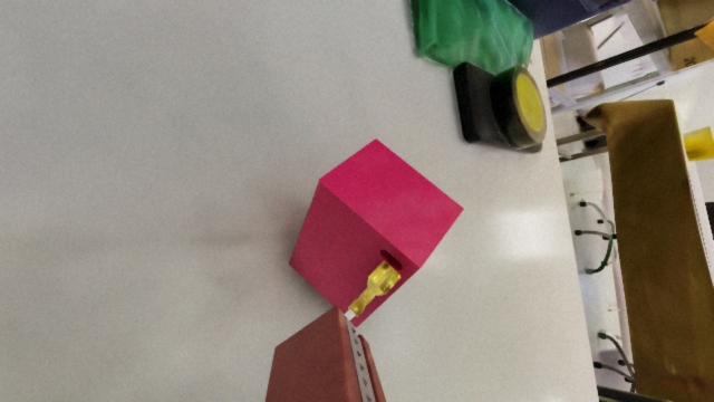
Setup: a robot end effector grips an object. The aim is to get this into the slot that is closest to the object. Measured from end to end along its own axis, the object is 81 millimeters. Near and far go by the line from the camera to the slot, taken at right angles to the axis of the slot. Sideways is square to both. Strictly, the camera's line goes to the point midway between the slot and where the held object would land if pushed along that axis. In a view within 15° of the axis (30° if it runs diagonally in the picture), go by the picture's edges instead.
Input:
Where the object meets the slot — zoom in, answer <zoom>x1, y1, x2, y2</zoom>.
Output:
<zoom>320, 220, 440, 340</zoom>
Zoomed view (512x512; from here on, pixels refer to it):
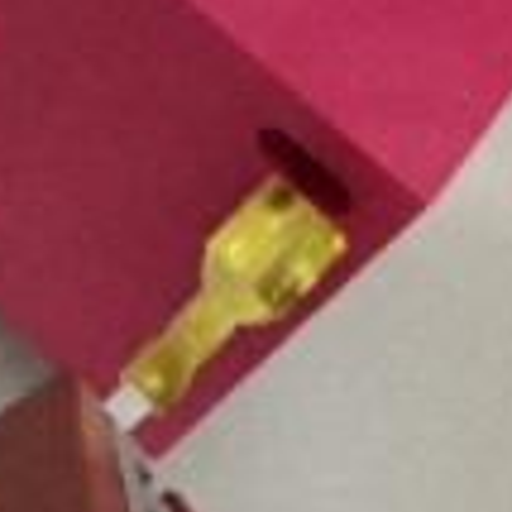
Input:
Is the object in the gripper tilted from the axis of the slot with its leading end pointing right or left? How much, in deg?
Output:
right, 1°
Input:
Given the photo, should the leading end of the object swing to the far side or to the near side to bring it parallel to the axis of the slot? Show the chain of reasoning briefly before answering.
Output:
If it were straight, the object would be seen about 55° from end-on
It's seen about 65° from end-on
Its back end leans 65 - 55 = 10° to the far side, so its leading end points to the near side
So: far side
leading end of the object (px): (312, 205)
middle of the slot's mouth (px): (303, 171)
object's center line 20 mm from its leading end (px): (129, 422)
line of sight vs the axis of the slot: 54°
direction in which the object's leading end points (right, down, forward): [0.64, -0.60, 0.48]
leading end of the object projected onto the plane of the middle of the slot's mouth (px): (324, 190)
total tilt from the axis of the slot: 10°
